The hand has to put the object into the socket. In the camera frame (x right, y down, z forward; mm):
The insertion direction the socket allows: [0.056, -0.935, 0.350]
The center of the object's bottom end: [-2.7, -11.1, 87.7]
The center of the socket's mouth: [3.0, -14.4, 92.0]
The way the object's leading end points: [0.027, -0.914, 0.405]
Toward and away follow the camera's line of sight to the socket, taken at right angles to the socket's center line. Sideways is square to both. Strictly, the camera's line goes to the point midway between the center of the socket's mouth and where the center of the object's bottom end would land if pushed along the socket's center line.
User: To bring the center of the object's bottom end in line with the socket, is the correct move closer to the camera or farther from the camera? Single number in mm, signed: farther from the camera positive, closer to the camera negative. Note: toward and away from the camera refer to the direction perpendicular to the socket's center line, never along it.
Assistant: 2.7
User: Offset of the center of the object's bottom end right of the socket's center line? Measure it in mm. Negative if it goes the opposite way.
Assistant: -5.5
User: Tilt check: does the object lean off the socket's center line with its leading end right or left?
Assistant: Left
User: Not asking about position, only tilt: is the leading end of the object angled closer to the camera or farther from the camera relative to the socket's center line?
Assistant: Farther
